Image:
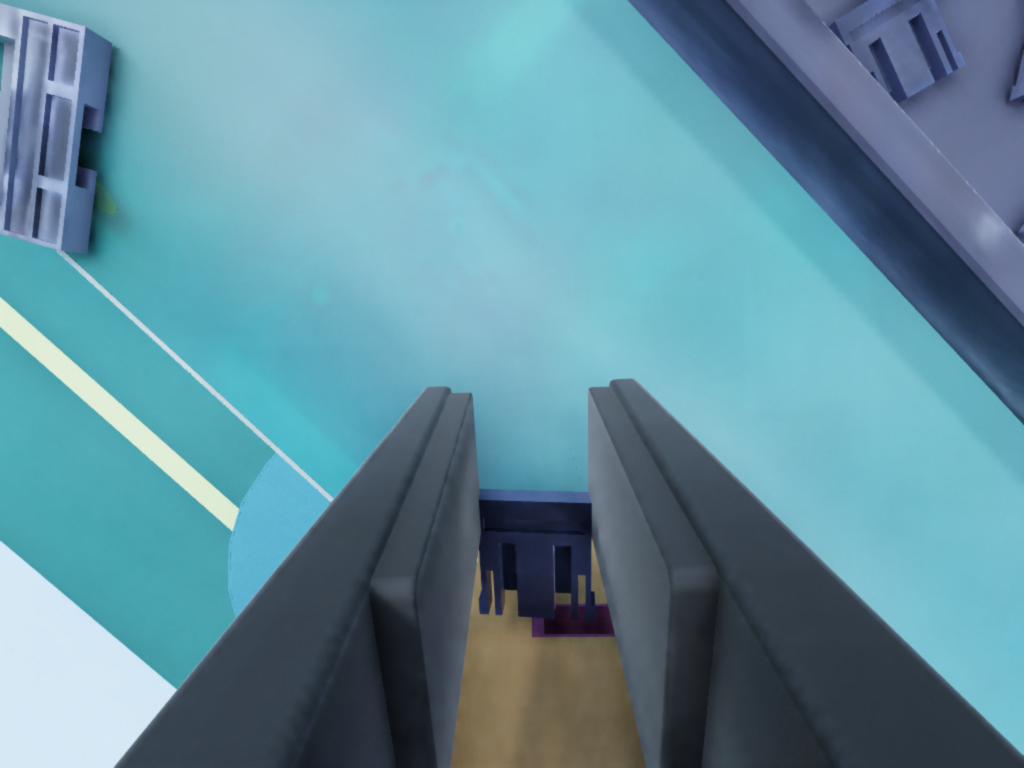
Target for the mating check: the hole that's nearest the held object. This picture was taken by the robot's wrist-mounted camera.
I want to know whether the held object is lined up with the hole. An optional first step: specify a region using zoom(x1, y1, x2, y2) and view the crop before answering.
zoom(210, 238, 740, 768)
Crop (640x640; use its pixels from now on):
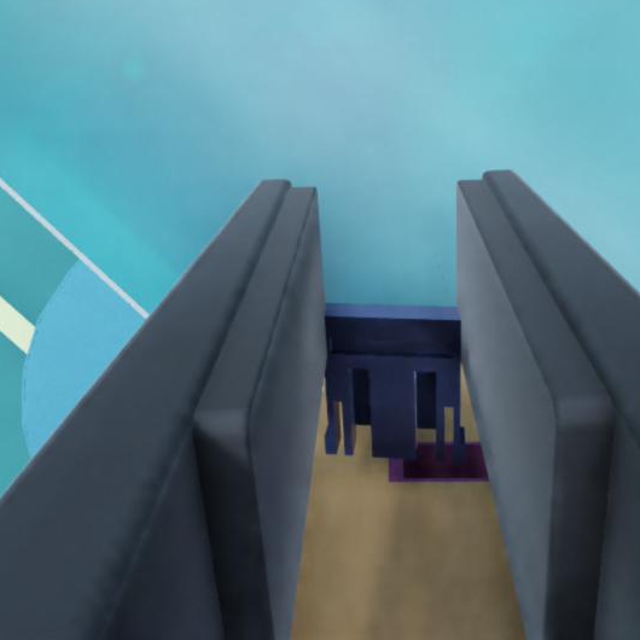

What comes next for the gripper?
Tilt the held object's back end 7° away from the camera, pivoting on its leading end. Twist it 6° counterclockwise, as seen from its back end. Shift the held object 12.0 mm right and 4.4 mm away from the camera. Then guide it straight in.

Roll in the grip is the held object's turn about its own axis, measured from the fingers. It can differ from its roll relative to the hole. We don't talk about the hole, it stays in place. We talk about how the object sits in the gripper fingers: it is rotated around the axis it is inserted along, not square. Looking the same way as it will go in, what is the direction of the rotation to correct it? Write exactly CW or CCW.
CCW

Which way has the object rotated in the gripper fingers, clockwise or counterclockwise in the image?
Clockwise

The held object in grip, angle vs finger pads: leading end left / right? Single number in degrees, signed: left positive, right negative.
0
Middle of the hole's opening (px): (483, 460)
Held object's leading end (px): (395, 449)
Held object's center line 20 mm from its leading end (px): (391, 315)
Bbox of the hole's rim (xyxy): [402, 443, 572, 478]
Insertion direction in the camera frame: [0.03, 0.99, 0.15]
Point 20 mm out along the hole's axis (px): (482, 325)
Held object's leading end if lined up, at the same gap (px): (483, 433)
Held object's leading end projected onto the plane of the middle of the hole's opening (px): (396, 477)
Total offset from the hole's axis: 12.8 mm
